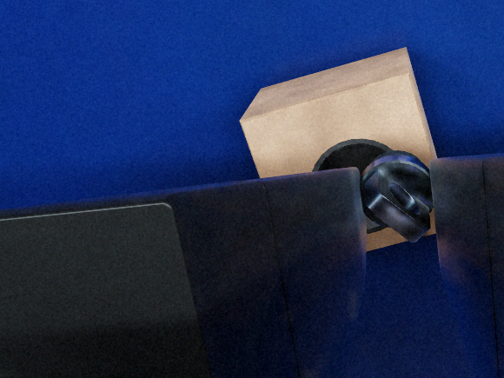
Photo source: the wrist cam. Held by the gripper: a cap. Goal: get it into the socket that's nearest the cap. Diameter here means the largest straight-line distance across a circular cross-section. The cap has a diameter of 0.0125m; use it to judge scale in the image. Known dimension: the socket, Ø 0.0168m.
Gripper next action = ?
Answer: Swing the cap's tail end 10° towards the camera, pivoting on its leading end. Move the cap 6 mm left and 7 mm away from the camera. Then push it straight in.
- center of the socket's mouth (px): (360, 187)
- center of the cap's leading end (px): (396, 176)
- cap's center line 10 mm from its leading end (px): (397, 208)
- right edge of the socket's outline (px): (406, 188)
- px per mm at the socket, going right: 5.4
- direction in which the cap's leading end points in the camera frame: [0.00, -0.47, 0.88]
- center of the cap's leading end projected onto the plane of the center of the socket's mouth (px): (395, 153)
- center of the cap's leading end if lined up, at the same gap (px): (357, 213)
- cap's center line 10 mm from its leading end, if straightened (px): (397, 198)
